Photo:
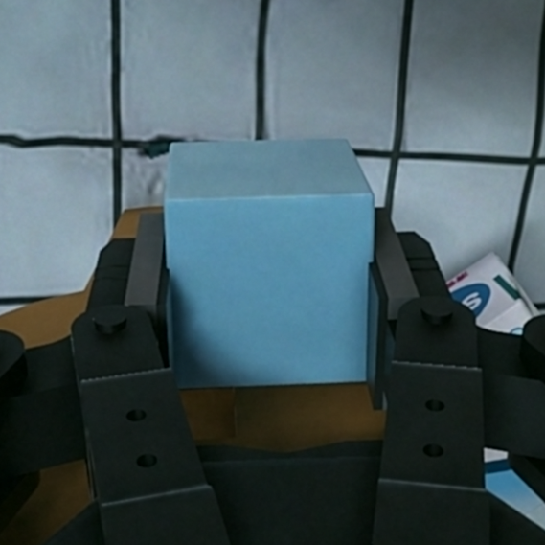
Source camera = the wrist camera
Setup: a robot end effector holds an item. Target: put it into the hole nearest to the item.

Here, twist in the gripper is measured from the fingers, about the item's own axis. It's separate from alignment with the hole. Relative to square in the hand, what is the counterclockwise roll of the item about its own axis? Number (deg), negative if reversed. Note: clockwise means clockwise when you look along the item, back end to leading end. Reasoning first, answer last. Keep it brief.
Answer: Across its leading end, its midline runs from (174, 344) to (357, 337)
Square in the fingers, that would run from (174, 344) to (357, 338)
So it's rolled about 1° counterclockwise
=> +1

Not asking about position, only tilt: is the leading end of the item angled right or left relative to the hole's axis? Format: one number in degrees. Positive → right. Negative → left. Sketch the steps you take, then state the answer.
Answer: Leading end at (266, 341)
30 mm back along its center line: (264, 193)
If it were straight, that would be at (262, 195)
The difference has a component of 2.5 px right
At about 5.47 px/mm, that's 2.5 / 5.47 = 0.5 mm
Its back end leans asin(0.5 / 30) = 1° that way, so its leading end points left
=> -1

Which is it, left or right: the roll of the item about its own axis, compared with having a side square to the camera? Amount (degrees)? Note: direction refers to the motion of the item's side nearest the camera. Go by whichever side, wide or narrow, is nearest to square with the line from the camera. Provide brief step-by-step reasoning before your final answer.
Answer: Across its leading end, its midline runs from (174, 344) to (357, 337)
Square to the camera, that would run from (175, 342) to (357, 339)
So it's rolled about 3° right
=> Right, 3°

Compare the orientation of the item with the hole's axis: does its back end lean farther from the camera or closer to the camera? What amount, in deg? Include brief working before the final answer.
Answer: Leading end at (266, 341)
30 mm back along its center line: (264, 193)
If it were straight, that would be at (262, 195)
The difference has a component of 2.6 px farther from the camera
At about 1.98 px/mm, that's 2.6 / 1.98 = 1.3 mm
Its back end leans asin(1.3 / 30) = 2° that way, so its leading end points closer to the camera
=> Farther, 2°

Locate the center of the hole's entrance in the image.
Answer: (141, 388)

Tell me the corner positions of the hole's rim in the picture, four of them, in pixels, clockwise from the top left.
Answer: (59, 347), (231, 338), (237, 437), (33, 448)

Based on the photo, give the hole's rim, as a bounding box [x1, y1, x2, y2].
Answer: [33, 338, 237, 448]

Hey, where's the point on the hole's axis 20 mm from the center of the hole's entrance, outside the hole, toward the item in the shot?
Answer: (134, 296)

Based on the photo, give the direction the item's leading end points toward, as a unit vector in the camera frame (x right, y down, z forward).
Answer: [0.00, 0.94, 0.34]

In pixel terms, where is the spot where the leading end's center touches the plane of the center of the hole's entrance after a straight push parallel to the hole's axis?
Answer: (267, 385)

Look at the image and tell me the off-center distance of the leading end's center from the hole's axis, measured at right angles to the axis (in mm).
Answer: 24.7 mm
